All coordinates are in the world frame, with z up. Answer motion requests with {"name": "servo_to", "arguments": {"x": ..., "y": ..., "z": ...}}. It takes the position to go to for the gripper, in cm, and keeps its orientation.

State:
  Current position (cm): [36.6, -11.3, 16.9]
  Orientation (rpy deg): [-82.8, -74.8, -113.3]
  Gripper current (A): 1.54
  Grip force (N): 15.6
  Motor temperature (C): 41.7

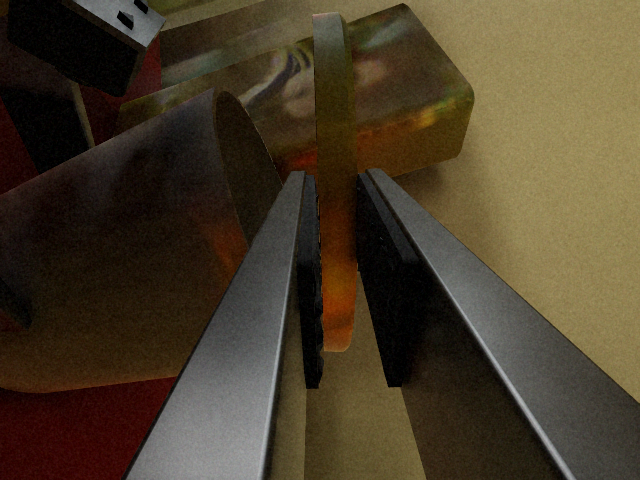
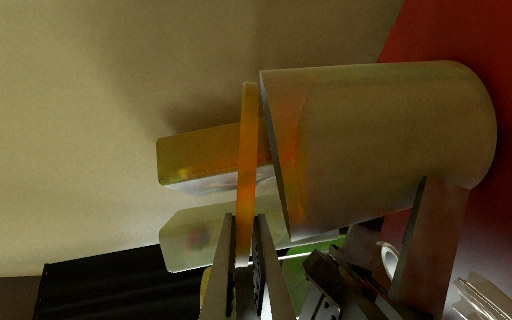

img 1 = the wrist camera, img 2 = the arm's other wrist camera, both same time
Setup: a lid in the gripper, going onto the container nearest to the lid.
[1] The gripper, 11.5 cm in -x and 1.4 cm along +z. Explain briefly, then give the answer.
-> Now at [36.6, -11.3, 16.9]
Move by [-11.5, 0.0, 1.4]
x: 36.6 - 11.5 = 25.1
y: -11.3 + 0.0 = -11.3
z: 16.9 + 1.4 = 18.3
So: {"name": "servo_to", "arguments": {"x": 25.1, "y": -11.3, "z": 18.3}}
